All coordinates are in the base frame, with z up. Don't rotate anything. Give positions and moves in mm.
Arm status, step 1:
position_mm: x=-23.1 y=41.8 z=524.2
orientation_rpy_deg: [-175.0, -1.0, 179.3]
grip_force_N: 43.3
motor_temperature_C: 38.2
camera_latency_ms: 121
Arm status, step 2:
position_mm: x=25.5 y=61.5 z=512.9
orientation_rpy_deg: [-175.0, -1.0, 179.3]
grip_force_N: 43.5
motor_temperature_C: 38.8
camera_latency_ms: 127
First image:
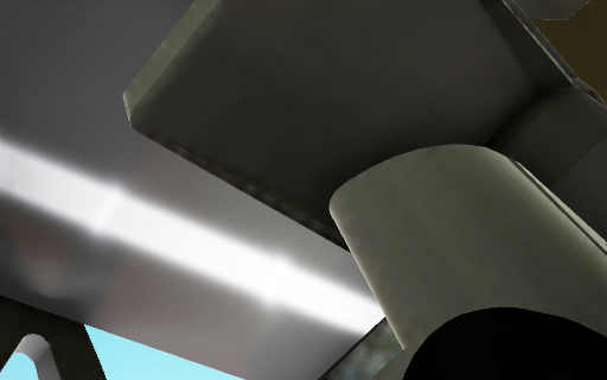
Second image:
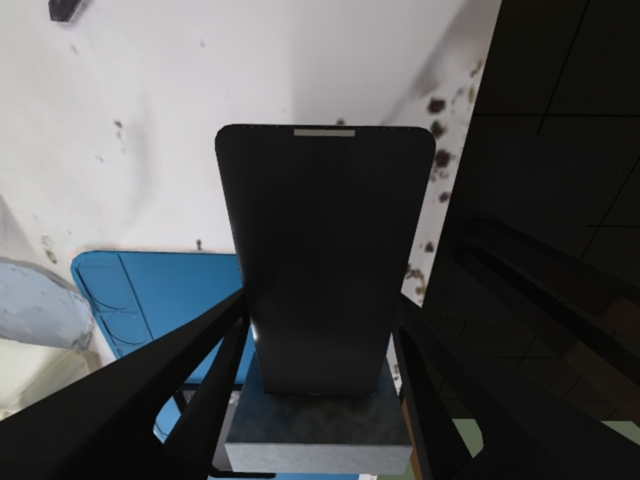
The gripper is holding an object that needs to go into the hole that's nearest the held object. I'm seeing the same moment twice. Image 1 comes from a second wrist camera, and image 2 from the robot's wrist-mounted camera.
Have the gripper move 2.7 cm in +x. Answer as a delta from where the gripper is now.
x=27.0 y=0.0 z=0.0

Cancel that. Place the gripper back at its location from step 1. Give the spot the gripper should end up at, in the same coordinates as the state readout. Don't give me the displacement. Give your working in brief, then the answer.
Now at x=25.5 y=61.5 z=512.9
Move by x=-48.6 y=-19.7 z=11.3
x: 25.5 - 48.6 = -23.1
y: 61.5 - 19.7 = 41.8
z: 512.9 + 11.3 = 524.2
So: x=-23.1 y=41.8 z=524.2

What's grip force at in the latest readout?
43.5 N
